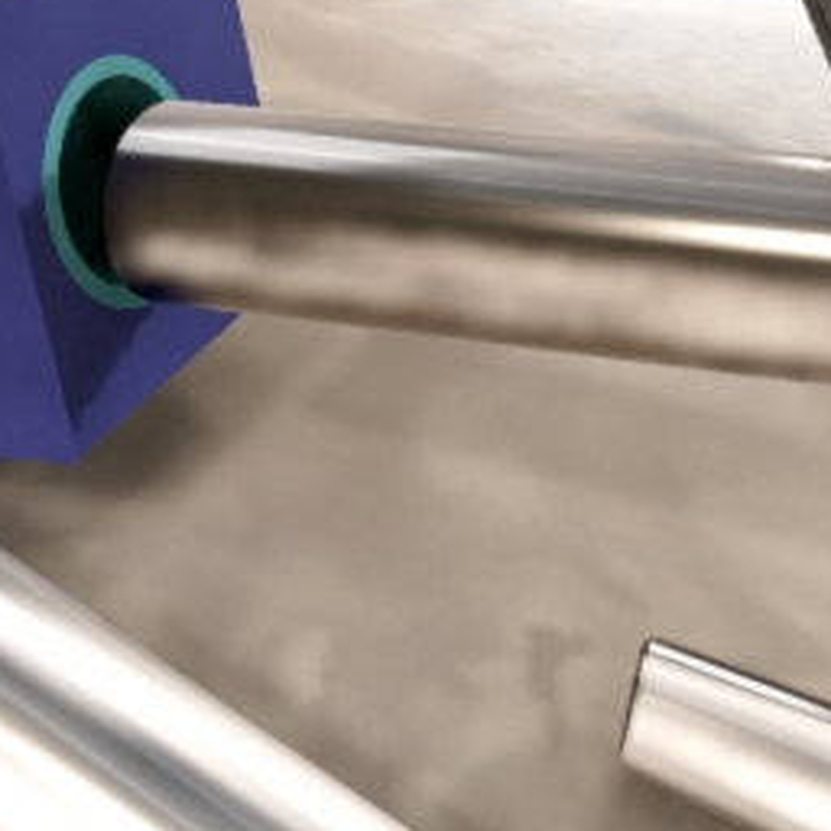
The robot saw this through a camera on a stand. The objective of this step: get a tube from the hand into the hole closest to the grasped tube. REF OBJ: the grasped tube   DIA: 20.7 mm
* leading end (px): [167, 200]
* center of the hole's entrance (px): [130, 179]
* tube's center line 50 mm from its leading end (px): [665, 251]
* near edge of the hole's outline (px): [58, 183]
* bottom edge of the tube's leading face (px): [162, 300]
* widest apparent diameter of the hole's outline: 213 px
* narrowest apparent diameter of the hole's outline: 131 px
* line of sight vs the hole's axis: 52 degrees
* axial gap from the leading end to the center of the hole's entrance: 4 mm
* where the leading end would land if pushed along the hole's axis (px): [136, 202]
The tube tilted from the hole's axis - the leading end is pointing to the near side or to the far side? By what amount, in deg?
far side, 2 degrees
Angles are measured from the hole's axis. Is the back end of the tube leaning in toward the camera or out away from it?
toward
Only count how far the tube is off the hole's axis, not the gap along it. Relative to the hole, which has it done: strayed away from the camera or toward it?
away
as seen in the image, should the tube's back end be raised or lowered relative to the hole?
it should be raised.
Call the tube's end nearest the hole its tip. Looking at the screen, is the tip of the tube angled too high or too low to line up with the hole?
Too high
